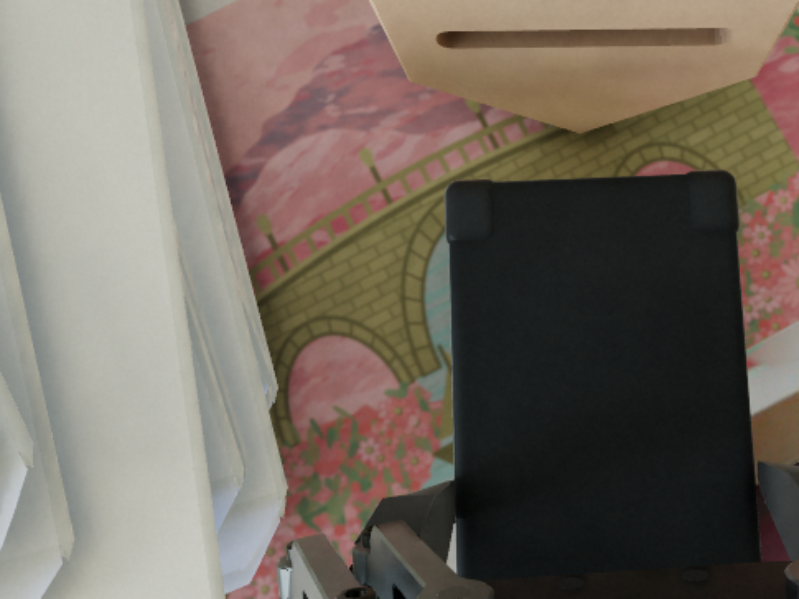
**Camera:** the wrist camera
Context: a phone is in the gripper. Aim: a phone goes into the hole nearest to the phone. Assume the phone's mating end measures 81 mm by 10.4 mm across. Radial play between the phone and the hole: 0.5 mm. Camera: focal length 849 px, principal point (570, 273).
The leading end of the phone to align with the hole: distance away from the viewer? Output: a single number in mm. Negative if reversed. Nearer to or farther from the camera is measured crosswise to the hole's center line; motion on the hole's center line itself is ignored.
-8
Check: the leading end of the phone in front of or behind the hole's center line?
behind
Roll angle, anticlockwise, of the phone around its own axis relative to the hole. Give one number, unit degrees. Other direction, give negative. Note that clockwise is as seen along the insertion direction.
0
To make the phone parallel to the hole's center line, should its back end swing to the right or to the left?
left
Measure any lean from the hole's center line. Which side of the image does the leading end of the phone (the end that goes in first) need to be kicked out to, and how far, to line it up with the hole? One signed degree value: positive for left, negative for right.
-2°
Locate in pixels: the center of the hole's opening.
(585, 38)
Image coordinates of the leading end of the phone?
(589, 175)
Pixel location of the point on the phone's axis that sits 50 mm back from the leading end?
(598, 355)
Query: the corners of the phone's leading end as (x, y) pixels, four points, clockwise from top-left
(447, 177), (732, 165), (726, 173), (450, 185)
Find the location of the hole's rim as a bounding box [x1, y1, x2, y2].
[432, 27, 738, 48]
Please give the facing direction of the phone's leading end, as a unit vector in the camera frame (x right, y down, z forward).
[-0.05, -0.99, 0.15]
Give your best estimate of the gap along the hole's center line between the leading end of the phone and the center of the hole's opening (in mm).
37 mm
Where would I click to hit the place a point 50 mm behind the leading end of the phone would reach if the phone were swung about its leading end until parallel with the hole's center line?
(593, 355)
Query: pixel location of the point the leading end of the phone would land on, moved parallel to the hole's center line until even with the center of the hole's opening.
(587, 50)
